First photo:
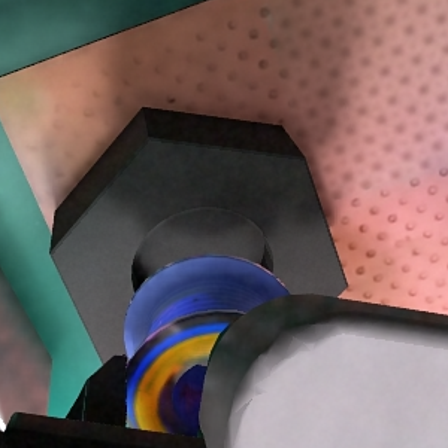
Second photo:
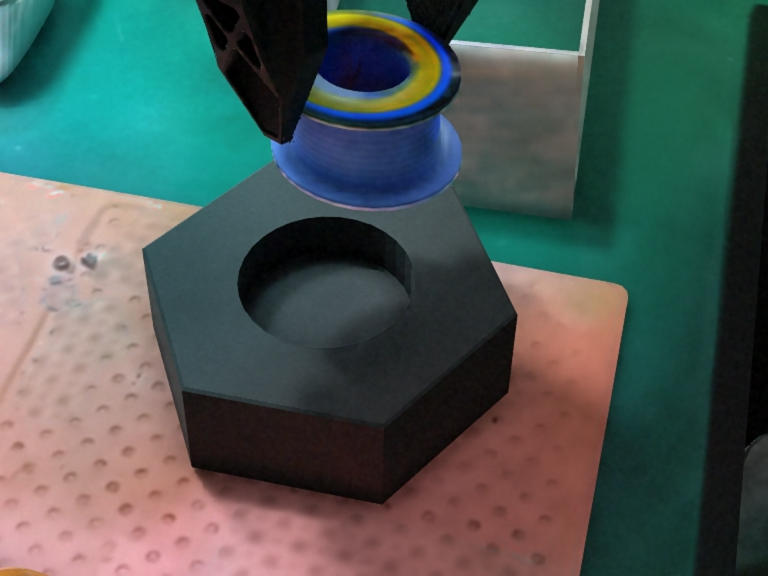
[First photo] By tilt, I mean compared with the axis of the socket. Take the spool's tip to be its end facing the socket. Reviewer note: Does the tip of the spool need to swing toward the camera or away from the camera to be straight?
The tip needs to swing 2.3° toward the camera.

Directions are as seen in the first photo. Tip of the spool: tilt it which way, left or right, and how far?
6.5° to the left

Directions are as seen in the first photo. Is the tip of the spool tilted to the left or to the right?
The tip is tilted to the right.

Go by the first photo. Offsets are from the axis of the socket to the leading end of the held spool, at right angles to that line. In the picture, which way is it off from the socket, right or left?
left

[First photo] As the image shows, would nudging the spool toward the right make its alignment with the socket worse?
No

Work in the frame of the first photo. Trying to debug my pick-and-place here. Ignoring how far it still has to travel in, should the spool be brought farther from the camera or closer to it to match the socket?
Farther

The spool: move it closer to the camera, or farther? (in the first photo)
Farther

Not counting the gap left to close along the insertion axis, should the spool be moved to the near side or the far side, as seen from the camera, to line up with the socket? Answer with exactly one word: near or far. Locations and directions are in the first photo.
far
